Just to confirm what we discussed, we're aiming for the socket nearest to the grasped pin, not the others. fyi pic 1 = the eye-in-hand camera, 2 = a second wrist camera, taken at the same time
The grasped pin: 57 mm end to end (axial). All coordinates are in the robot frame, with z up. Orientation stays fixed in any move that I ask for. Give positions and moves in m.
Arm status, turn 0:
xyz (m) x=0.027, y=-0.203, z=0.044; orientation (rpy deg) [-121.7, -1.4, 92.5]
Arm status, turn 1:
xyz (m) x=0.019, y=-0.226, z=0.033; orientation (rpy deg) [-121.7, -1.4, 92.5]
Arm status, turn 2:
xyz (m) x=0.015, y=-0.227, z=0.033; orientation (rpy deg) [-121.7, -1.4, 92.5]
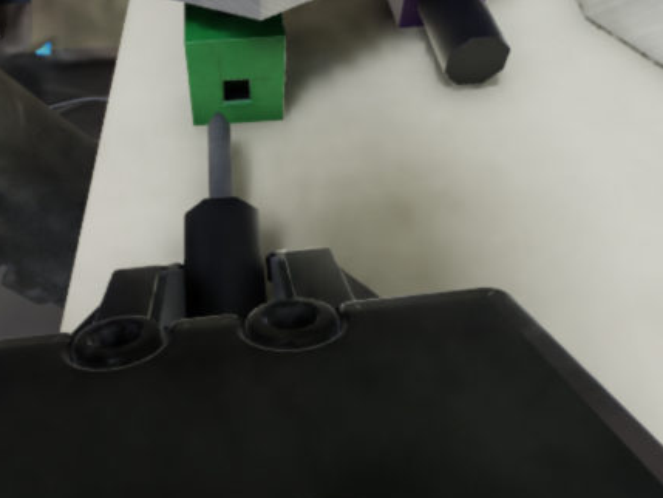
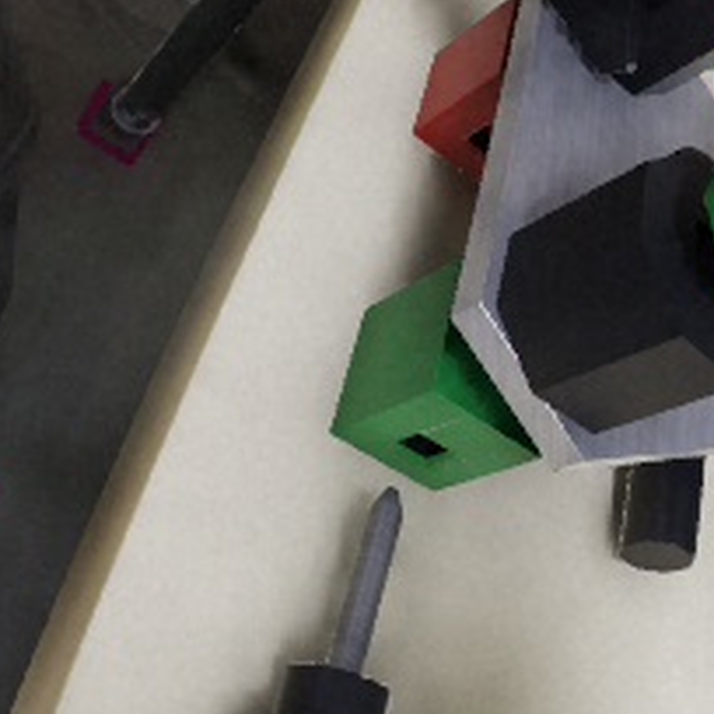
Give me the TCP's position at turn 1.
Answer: x=0.019, y=-0.226, z=0.033
